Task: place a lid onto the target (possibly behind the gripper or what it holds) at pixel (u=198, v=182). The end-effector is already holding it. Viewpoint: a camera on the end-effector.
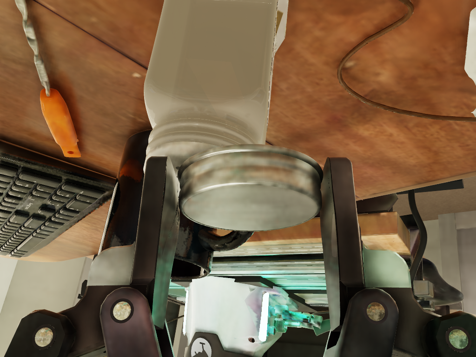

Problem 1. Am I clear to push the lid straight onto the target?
Not yet. Swing the lid's back end 6 degrees to the left, pivoting on its leading end. Shift the lid 16 mm to the left and 17 mm away from the viewer. Then slide it straight on.
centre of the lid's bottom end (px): [250, 176]
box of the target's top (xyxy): [142, 155, 254, 203]
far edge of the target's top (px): [198, 202]
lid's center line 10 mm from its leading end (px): [250, 207]
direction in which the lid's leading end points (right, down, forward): [0.01, -0.91, 0.40]
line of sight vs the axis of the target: 67 degrees
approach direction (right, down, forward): [0.12, -0.90, 0.41]
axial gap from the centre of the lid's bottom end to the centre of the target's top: 3 mm
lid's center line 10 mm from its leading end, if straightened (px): [246, 206]
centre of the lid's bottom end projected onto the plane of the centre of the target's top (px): [251, 168]
